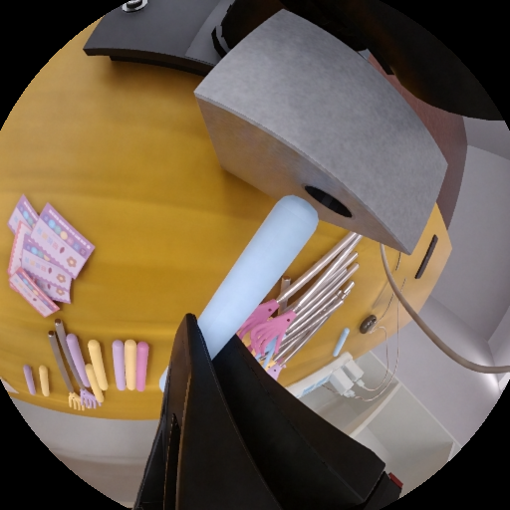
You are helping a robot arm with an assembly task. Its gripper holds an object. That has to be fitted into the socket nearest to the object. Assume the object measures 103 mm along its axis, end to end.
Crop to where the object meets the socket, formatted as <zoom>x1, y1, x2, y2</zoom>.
<zoom>140, 120, 410, 390</zoom>
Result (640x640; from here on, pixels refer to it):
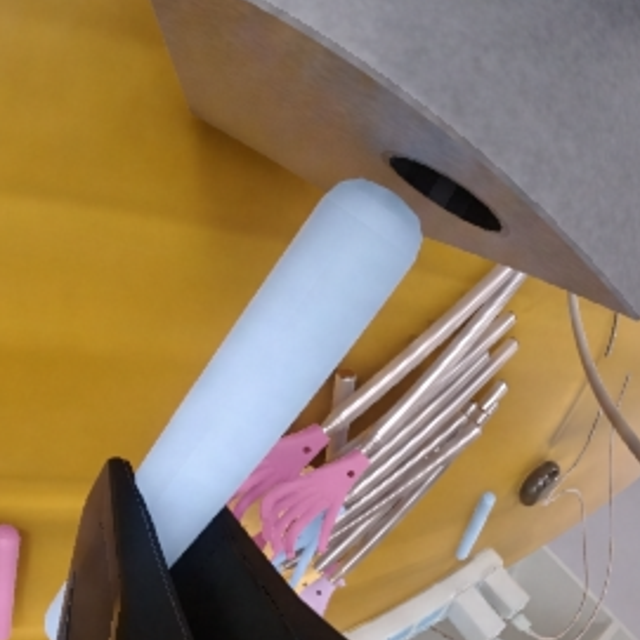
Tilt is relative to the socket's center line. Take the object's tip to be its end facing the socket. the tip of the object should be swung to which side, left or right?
left
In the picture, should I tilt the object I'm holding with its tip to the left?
Yes
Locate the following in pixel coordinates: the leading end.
[393, 194]
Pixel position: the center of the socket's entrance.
[445, 194]
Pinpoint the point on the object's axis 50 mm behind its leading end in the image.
[181, 486]
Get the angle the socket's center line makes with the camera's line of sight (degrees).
77°
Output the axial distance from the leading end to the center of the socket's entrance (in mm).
4 mm
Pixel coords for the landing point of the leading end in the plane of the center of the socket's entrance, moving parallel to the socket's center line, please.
[408, 169]
